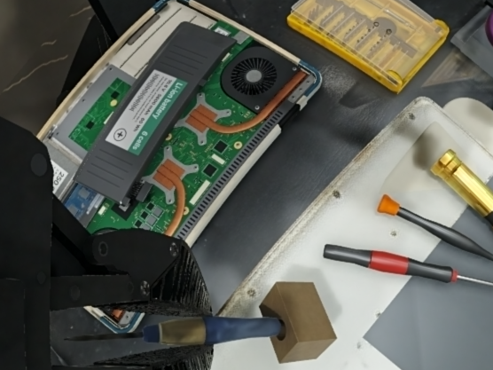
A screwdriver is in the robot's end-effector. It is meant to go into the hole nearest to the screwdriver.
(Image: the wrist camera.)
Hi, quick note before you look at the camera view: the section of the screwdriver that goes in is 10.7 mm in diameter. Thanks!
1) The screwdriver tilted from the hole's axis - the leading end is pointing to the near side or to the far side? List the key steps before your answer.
If it were straight, the screwdriver would be seen about 58° from end-on
It's seen about 61° from end-on
Its back end leans 61 - 58 = 3° to the far side, so its leading end points to the near side
Final answer: near side
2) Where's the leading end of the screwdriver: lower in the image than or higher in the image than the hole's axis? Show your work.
Leading end at [279, 326], hole at [280, 329]
Gap along the axis ≈ 2.0 mm
Pushed straight in, it lands at [282, 326]
Its miss has a component of 3.6 px toward the top of the picture
Scale that way ≈ 1.84 px/mm
Offset = 3.6 / 1.84 = 2.0 mm
Final answer: higher
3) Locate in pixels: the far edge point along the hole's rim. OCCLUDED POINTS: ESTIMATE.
[274, 330]
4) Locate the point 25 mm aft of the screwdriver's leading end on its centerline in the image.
[236, 328]
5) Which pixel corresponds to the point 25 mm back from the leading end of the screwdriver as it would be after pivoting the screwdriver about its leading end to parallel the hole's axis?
[237, 329]
